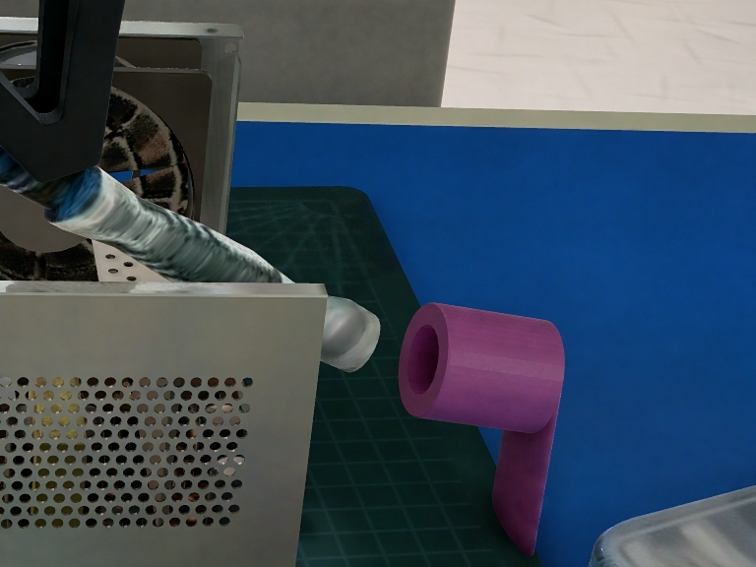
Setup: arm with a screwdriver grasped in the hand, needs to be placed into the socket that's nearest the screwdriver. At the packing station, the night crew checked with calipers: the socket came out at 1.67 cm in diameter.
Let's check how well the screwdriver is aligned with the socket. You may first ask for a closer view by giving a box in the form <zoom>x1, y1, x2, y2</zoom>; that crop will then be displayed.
<zoom>80, 50, 540, 510</zoom>
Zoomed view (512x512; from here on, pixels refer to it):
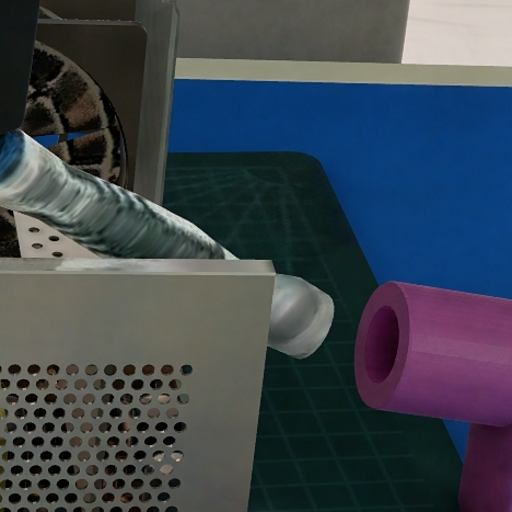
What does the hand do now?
Swing the screwdriver's rear end 16 degrees down in the image and 7 degrees away from the camera, pivoting on its leading end. Shift the screwdriver 1.4 mm down in the image and 3.0 mm towards the camera. Then guide it straight in.
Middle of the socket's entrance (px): [381, 344]
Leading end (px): [313, 327]
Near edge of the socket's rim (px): [398, 347]
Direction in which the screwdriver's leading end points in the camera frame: [0.78, 0.41, 0.48]
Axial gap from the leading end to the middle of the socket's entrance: 14.7 mm
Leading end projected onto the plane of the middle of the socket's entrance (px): [376, 337]
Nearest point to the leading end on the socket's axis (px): [318, 335]
